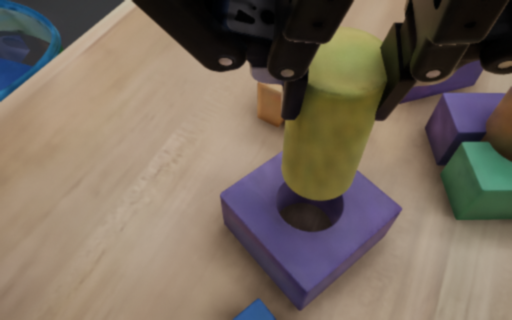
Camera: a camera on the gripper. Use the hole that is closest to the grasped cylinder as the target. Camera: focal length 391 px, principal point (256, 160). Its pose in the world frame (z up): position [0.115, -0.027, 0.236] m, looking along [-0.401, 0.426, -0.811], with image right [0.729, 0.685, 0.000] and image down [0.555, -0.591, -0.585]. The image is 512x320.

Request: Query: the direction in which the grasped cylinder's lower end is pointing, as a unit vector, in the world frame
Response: [-0.01, 0.02, -1.00]
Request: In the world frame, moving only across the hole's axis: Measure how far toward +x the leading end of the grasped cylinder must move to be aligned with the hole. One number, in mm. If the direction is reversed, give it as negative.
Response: +1
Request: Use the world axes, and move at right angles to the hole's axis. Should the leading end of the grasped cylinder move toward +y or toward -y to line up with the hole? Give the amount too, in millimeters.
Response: 4 mm -y
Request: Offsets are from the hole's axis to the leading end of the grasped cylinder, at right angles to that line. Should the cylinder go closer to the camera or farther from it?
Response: Closer
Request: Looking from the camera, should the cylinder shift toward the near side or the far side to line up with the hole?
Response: Near side
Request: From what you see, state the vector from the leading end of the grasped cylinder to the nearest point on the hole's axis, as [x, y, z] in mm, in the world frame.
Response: [1.5, -3.7, 0.0]
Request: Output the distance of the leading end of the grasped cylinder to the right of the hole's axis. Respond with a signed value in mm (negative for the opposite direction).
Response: 0
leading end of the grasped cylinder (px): (317, 169)
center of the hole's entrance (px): (309, 200)
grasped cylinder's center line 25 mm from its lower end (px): (323, 140)
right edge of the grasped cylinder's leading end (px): (353, 177)
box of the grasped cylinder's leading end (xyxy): [281, 140, 353, 201]
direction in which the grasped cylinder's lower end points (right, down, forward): [0.01, 0.57, 0.82]
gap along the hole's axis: 27 mm
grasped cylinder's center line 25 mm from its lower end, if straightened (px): (324, 139)
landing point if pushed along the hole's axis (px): (311, 195)
